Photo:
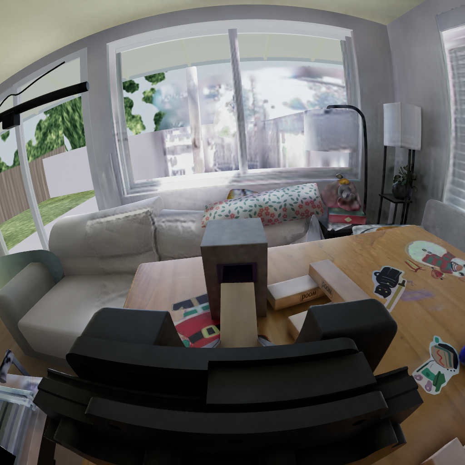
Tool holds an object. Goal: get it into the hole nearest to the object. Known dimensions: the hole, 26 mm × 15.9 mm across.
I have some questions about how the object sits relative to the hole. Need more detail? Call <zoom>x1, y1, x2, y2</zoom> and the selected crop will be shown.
<zoom>160, 250, 300, 390</zoom>
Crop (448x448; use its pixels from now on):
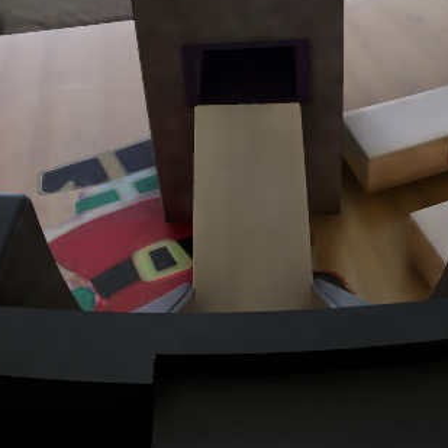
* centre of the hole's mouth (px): [246, 74]
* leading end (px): [247, 118]
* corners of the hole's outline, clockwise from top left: [193, 50], [296, 45], [298, 97], [198, 102]
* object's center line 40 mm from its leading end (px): [252, 277]
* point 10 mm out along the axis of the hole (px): [247, 97]
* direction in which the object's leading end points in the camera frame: [-0.02, -0.73, 0.68]
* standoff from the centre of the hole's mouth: 15.6 mm
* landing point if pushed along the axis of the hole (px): [247, 82]

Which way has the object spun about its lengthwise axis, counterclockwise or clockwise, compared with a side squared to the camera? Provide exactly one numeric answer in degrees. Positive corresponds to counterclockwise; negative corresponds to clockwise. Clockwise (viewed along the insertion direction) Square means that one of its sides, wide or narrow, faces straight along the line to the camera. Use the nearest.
-1

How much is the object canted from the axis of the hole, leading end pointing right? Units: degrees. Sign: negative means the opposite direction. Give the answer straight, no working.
-1

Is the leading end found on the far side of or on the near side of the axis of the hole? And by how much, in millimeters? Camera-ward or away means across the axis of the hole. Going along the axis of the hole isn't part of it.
far side, 2.3 mm

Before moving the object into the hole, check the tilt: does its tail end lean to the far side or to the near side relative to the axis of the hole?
far side

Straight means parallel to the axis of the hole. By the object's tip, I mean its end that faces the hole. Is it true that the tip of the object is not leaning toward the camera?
No
